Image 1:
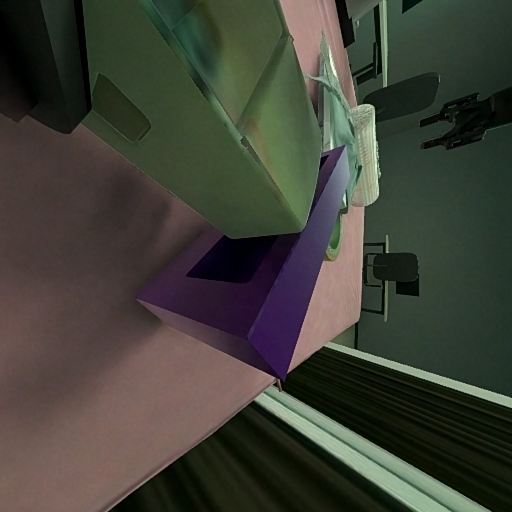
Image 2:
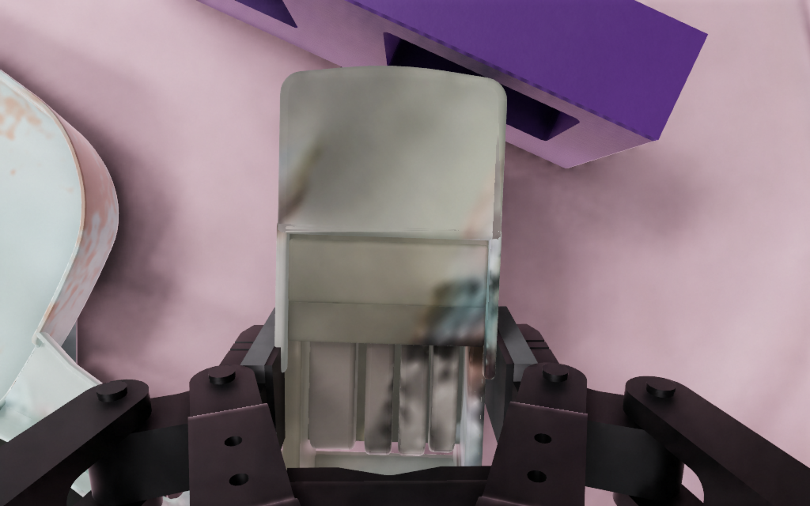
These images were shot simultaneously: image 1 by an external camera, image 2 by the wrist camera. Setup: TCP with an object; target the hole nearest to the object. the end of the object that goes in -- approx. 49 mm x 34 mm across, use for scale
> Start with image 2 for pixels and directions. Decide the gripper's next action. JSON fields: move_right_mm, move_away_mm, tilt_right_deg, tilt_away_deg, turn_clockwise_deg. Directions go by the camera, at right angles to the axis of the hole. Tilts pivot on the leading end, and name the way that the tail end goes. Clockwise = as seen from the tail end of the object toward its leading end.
{"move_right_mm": 19.2, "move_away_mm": 13.2, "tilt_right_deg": -22, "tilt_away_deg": 0, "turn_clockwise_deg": -1}
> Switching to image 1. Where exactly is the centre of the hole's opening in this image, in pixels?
(244, 238)
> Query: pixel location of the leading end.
(279, 195)
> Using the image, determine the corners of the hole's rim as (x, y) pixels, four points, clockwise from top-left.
(242, 215), (298, 204), (247, 284), (183, 276)
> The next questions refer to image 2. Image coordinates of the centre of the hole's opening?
(473, 92)
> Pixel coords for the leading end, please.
(395, 81)
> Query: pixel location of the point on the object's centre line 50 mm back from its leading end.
(388, 287)
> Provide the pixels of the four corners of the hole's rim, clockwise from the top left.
(382, 29), (582, 121), (545, 141), (387, 70)
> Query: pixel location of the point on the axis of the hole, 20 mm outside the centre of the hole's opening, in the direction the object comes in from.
(442, 162)
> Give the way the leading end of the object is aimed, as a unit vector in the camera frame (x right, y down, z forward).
[0.03, -1.00, -0.07]
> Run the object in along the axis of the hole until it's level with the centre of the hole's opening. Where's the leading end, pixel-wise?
(410, 47)
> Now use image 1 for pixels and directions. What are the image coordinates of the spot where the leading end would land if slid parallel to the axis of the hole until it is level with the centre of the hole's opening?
(285, 212)
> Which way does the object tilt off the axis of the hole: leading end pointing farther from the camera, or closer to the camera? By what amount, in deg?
farther, 18°
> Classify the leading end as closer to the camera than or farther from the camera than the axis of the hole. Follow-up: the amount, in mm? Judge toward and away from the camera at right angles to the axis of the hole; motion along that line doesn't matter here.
farther, 6 mm
